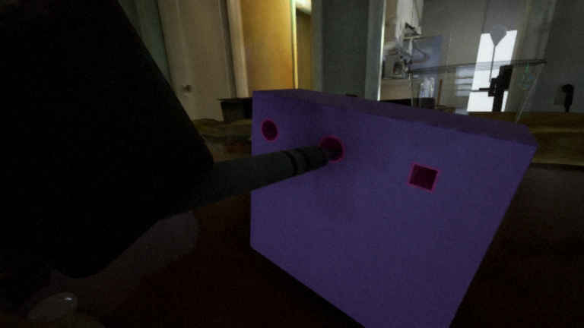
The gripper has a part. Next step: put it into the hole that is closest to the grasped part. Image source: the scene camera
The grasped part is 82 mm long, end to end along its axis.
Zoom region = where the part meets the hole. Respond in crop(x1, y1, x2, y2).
crop(280, 100, 380, 200)
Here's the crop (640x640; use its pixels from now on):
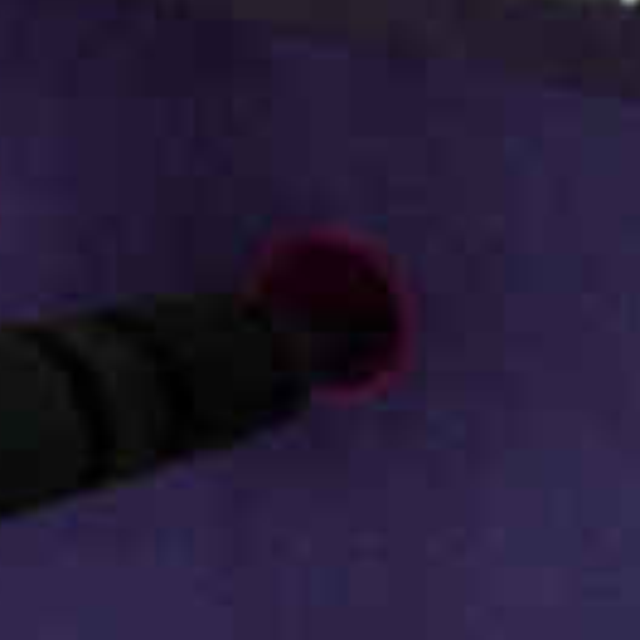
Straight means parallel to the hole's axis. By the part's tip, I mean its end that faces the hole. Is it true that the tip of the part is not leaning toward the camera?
Yes
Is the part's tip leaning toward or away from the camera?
It's leaning away from the camera.
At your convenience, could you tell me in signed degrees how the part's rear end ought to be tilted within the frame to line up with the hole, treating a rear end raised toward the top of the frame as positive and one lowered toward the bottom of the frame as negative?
-5°
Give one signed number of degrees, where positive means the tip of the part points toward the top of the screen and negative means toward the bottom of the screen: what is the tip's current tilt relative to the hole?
-5
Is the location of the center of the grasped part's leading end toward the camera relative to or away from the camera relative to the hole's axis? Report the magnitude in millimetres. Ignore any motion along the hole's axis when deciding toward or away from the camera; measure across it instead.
toward, 1.7 mm
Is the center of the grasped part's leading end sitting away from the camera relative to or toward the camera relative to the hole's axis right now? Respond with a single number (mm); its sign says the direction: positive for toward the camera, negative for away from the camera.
+1.7
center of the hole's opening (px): (329, 317)
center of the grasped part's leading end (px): (360, 335)
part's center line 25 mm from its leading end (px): (74, 413)
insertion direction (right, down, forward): [0.62, -0.26, 0.74]
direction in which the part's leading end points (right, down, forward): [0.63, -0.17, 0.76]
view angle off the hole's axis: 32 degrees
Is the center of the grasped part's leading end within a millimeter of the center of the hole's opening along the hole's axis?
yes
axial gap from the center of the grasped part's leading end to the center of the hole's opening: 0.6 mm
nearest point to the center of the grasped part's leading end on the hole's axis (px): (324, 319)
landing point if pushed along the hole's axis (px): (365, 333)
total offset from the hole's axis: 2.4 mm
